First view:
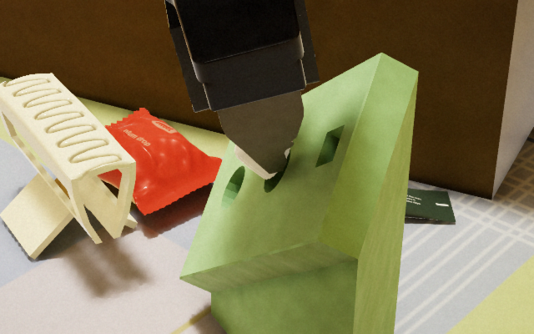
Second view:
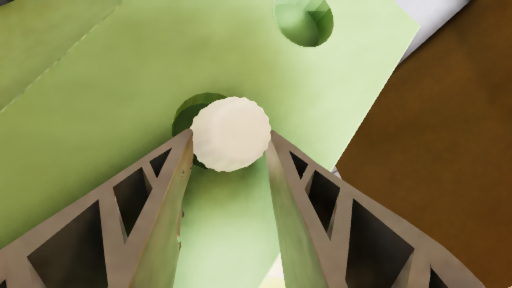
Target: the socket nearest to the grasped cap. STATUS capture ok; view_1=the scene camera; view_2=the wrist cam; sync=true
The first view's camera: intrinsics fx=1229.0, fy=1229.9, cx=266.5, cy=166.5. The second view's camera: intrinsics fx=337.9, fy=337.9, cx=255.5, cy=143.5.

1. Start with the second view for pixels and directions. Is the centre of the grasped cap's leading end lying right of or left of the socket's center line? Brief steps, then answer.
Leading end at x=224, y=136, socket at x=212, y=130
Gap along the axis ≈ 1.2 mm
Pushed straight in, it lands at x=223, y=137
Its miss has a component of 11.2 px right
Scale that way ≈ 4.44 px/mm
Offset = 11.2 / 4.44 = 2.5 mm
Final answer: right
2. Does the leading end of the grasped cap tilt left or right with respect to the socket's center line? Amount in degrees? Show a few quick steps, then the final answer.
Leading end at x=224, y=136
10 mm back along its center line: x=235, y=132
If it were straight, that would be at x=235, y=126
The difference has a component of 0.4 px right
At about 5.07 px/mm, that's 0.4 / 5.07 = 0.1 mm
Its back end leans asin(0.1 / 10) = 1° that way, so its leading end points left
Final answer: left, 1 degree
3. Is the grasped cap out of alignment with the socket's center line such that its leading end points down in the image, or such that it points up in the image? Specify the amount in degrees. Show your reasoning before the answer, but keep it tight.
Leading end at x=224, y=136
10 mm back along its center line: x=235, y=132
If it were straight, that would be at x=235, y=126
The difference has a component of 5.7 px down in the image
At about 5.07 px/mm, that's 5.7 / 5.07 = 1.1 mm
Its back end leans asin(1.1 / 10) = 6° that way, so its leading end points up in the image
Final answer: up, 6 degrees
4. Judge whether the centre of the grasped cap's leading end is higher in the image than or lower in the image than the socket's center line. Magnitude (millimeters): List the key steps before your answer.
Leading end at x=224, y=136, socket at x=212, y=130
Gap along the axis ≈ 1.2 mm
Pushed straight in, it lands at x=223, y=137
Its miss has a component of 7.0 px down in the image
Scale that way ≈ 4.38 px/mm
Offset = 7.0 / 4.38 = 1.6 mm
Final answer: lower, 1.6 mm
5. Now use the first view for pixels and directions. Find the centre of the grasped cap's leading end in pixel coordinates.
x=276, y=159
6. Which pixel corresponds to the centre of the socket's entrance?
x=277, y=168
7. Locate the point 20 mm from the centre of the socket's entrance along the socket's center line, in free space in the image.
x=224, y=143
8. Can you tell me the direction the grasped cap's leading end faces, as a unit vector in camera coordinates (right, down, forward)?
[0.80, 0.49, 0.35]
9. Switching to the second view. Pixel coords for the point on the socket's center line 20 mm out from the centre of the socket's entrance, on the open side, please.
x=234, y=103
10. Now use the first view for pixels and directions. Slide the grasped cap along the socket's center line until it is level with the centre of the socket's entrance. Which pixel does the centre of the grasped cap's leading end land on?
x=279, y=160
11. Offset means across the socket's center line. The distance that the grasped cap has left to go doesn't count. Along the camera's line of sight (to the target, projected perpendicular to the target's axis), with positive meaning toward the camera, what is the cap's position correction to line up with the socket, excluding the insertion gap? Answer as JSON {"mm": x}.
{"mm": 1.2}
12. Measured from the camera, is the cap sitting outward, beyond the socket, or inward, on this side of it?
Outward
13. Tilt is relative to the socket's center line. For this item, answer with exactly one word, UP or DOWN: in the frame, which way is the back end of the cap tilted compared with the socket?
UP
